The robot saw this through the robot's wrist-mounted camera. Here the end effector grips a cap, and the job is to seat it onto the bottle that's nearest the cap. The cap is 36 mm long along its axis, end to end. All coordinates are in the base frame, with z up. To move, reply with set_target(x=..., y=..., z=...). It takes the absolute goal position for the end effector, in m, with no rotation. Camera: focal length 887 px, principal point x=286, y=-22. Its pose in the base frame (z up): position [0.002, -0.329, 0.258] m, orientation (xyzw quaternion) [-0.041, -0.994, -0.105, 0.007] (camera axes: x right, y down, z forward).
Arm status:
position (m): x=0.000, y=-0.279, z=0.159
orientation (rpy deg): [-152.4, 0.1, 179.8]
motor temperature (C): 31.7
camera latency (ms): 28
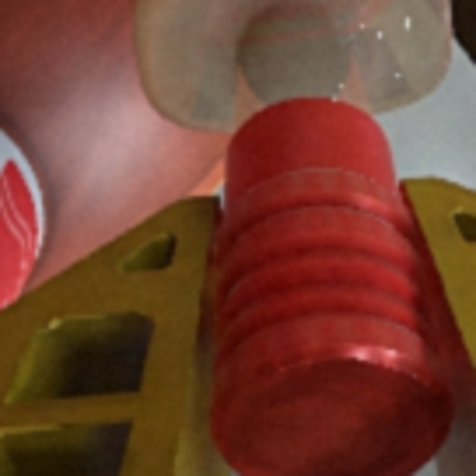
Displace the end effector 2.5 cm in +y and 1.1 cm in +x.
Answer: set_target(x=0.011, y=-0.254, z=0.159)
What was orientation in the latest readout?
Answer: [-152.4, 0.1, 179.8]
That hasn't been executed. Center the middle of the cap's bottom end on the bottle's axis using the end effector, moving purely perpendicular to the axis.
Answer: set_target(x=0.000, y=-0.281, z=0.159)
